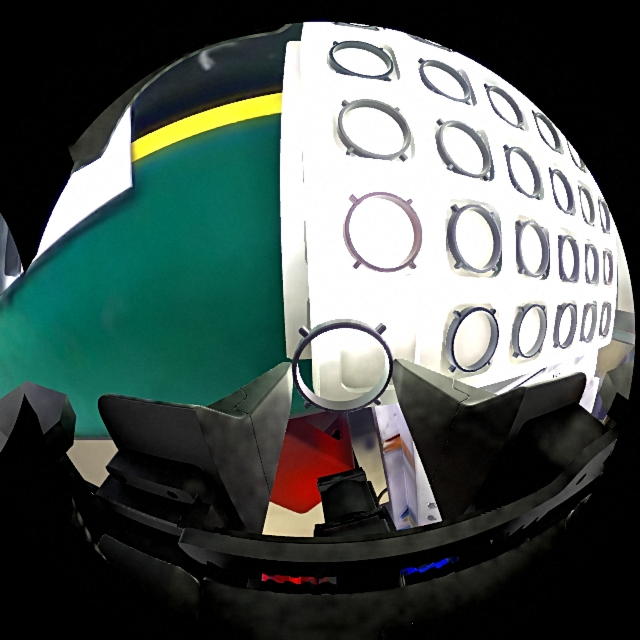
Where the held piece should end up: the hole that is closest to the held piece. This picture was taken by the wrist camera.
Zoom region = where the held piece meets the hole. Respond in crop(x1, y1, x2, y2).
crop(140, 200, 450, 510)
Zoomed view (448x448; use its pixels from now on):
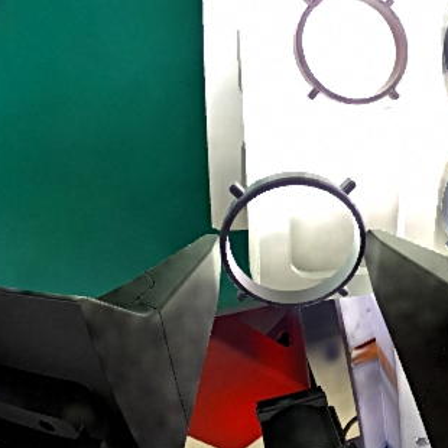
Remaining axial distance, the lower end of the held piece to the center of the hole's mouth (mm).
22.0 mm
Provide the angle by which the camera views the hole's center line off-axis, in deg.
26.2°
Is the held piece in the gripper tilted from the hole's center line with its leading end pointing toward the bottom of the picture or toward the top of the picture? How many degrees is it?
up, 6.6°
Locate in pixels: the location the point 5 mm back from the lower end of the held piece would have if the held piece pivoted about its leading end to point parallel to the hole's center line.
(295, 244)
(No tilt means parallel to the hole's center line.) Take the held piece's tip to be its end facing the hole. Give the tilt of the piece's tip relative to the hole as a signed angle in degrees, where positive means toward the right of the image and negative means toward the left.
+5.9°
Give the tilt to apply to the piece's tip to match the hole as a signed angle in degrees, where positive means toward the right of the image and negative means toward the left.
-5.9°
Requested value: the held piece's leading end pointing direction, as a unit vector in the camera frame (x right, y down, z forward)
[0.00, -0.28, 0.96]
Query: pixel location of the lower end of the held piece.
(292, 238)
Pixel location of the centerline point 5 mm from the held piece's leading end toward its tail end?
(293, 245)
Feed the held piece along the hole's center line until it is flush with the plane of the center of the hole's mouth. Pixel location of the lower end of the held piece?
(281, 219)
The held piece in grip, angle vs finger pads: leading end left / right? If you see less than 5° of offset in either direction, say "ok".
ok
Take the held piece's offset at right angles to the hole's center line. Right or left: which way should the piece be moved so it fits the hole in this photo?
right
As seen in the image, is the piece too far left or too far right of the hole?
Too far left
